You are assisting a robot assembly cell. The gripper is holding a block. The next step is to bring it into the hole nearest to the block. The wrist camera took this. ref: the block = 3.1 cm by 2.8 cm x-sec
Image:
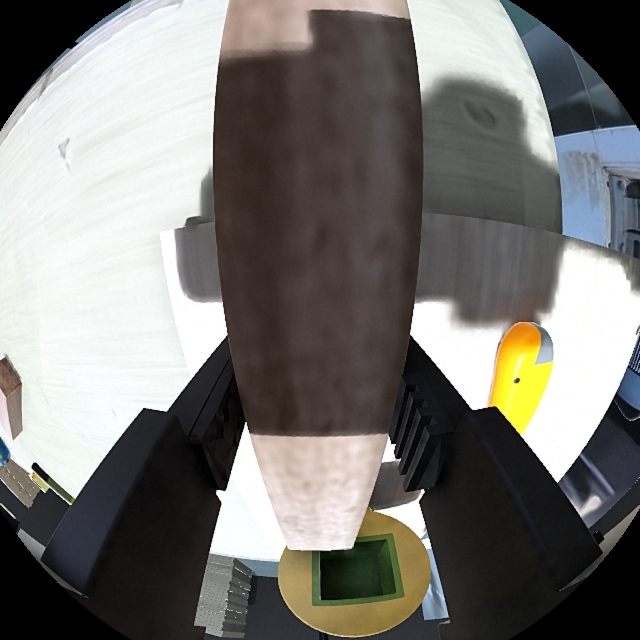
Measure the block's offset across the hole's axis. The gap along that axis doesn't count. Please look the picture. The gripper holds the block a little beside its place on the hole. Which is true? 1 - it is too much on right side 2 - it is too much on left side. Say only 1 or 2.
2

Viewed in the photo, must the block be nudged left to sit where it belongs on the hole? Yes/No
No

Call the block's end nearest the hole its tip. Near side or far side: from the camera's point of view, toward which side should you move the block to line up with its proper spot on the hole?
Near side

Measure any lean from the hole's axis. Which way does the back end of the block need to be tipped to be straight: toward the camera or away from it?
The back end needs to be tipped away from the camera.

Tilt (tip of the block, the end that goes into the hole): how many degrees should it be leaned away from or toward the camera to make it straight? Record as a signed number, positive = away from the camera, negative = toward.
-2°
